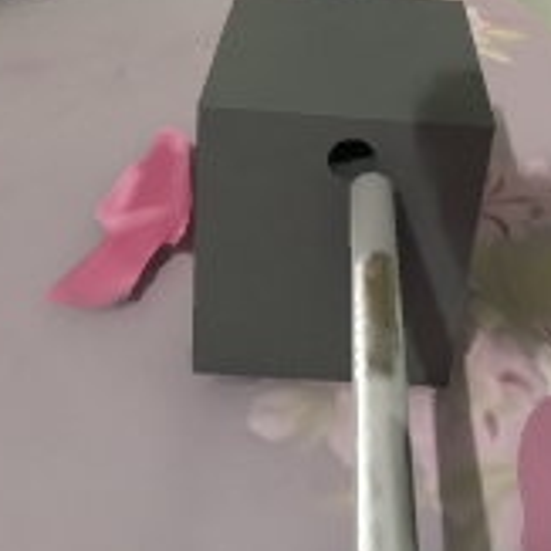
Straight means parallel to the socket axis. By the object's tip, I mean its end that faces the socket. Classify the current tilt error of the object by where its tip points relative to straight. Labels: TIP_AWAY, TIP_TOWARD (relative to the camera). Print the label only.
TIP_TOWARD
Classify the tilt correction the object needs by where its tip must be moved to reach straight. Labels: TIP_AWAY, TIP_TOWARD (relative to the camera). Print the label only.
TIP_AWAY
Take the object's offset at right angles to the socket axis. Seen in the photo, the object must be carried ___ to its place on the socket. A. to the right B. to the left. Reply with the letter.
B
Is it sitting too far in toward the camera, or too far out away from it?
Too far out away from it
